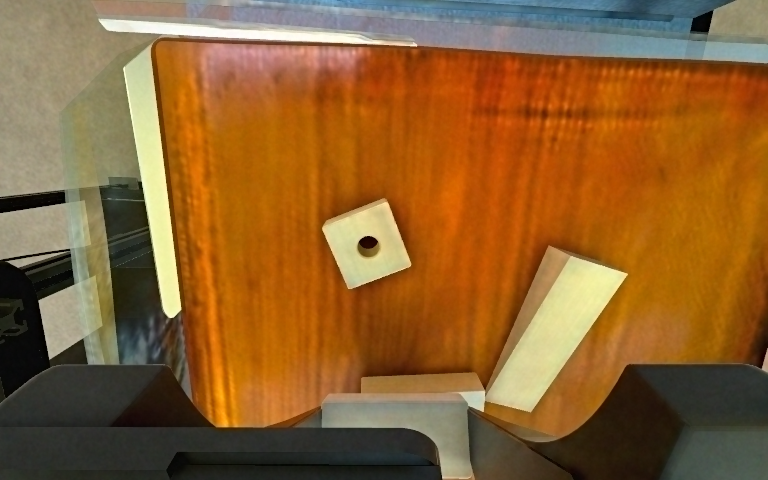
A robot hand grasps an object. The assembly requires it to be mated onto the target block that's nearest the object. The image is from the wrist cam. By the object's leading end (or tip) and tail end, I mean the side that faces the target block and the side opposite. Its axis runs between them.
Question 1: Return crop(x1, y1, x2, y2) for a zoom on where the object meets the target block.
crop(220, 140, 560, 480)
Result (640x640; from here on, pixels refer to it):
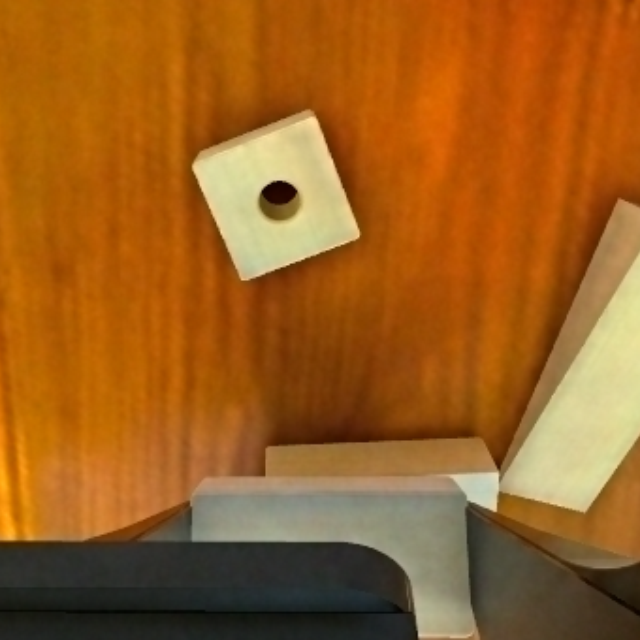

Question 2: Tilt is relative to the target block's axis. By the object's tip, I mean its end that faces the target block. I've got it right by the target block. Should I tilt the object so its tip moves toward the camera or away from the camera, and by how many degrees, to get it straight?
Tip toward the camera, 26.1°

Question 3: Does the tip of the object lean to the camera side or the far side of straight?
It leans to the far side, by 26.1°.

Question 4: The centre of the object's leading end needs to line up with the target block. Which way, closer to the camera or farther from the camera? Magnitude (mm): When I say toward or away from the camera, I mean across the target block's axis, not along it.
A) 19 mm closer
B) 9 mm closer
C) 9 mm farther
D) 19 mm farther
C

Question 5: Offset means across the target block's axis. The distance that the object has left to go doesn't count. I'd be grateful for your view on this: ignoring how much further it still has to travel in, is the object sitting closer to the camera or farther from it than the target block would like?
closer

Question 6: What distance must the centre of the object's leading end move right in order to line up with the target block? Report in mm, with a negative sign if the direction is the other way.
14

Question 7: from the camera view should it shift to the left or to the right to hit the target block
to the right

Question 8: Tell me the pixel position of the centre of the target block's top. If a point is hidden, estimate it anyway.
[382, 525]

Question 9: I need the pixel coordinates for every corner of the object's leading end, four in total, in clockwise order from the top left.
[202, 476], [454, 475], [461, 608], [198, 607]

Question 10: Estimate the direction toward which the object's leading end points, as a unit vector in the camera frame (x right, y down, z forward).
[0.02, 0.21, 0.98]

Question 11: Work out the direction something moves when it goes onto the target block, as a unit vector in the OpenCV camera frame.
[-0.05, -0.24, 0.97]

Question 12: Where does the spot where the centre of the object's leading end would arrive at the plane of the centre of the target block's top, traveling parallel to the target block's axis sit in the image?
[324, 503]

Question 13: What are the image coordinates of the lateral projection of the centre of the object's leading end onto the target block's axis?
[390, 562]
